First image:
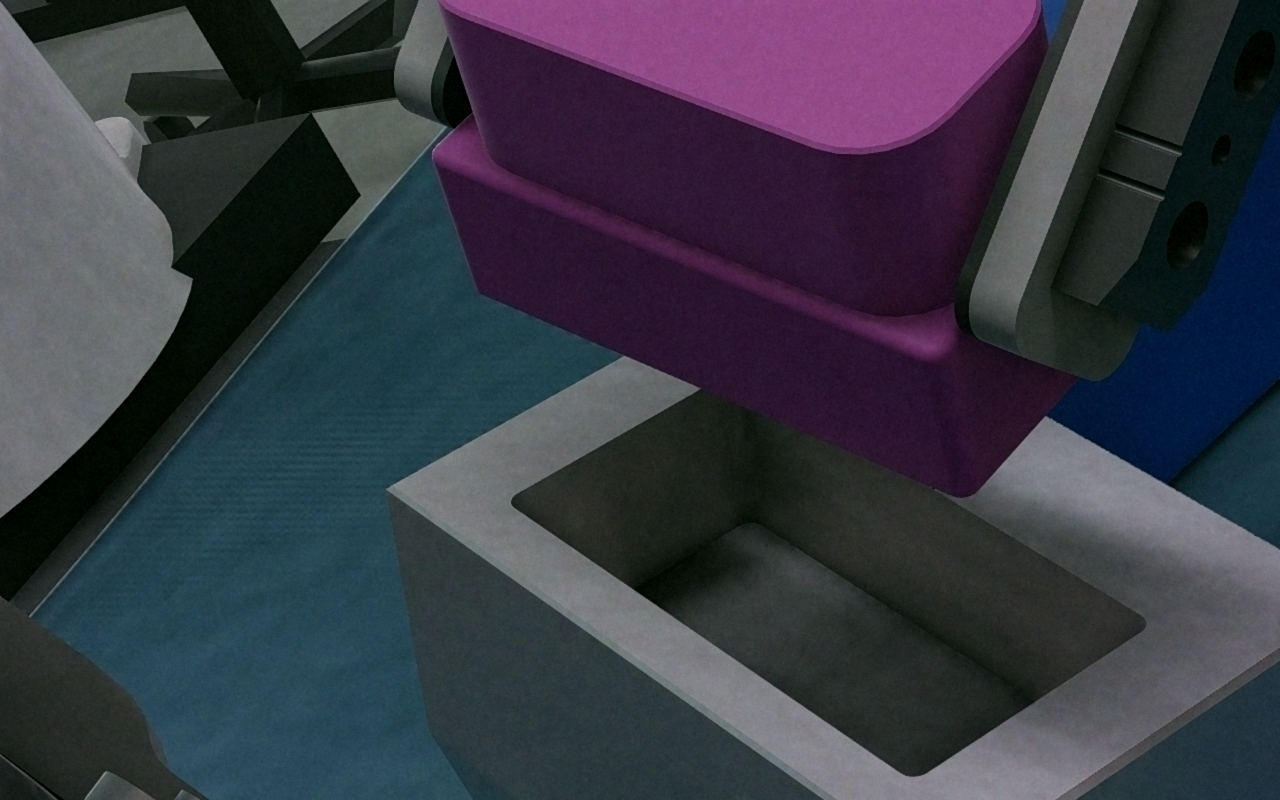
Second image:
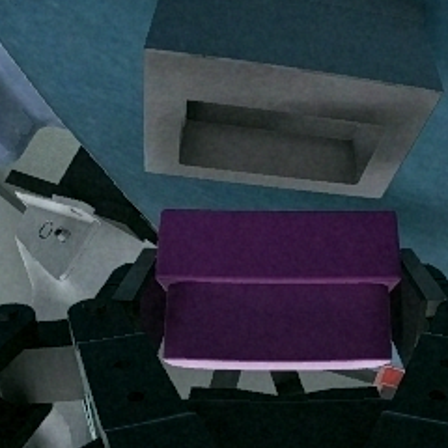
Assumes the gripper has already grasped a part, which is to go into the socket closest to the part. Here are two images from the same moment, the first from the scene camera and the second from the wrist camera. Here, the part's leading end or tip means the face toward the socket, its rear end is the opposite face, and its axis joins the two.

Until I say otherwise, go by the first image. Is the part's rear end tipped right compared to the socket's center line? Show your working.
Leading end at (804, 292)
30 mm back along its center line: (744, 59)
If it were straight, that would be at (779, 27)
The difference has a component of 37.7 px left
At about 10.78 px/mm, that's 37.7 / 10.78 = 3.5 mm
Its rear end leans asin(3.5 / 30) = 7° that way, so its leading end points right
=> No
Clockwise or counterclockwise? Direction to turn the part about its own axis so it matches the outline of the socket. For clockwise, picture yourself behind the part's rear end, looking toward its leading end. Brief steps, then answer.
Across its leading end, its midline runs from (706, 393) to (897, 195)
Matched to the socket, that would run from (687, 383) to (917, 204)
So it's rolled about 10° counterclockwise
=> Clockwise
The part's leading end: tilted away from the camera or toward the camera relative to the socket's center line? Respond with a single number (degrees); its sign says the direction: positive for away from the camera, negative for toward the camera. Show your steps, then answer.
Leading end at (804, 292)
30 mm back along its center line: (744, 59)
If it were straight, that would be at (779, 27)
The difference has a component of 23.7 px toward the camera
At about 5.45 px/mm, that's 23.7 / 5.45 = 4.3 mm
Its rear end leans asin(4.3 / 30) = 8° that way, so its leading end points away from the camera
=> 8
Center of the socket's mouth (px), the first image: (817, 559)
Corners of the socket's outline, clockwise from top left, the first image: (504, 500), (735, 369), (1154, 623), (913, 782)
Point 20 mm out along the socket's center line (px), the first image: (802, 403)
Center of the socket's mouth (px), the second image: (278, 146)
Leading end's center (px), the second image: (278, 230)
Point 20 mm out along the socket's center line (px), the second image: (277, 197)
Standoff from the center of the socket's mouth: 32.4 mm
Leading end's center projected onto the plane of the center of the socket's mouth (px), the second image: (278, 143)
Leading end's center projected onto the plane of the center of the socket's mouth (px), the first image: (828, 551)
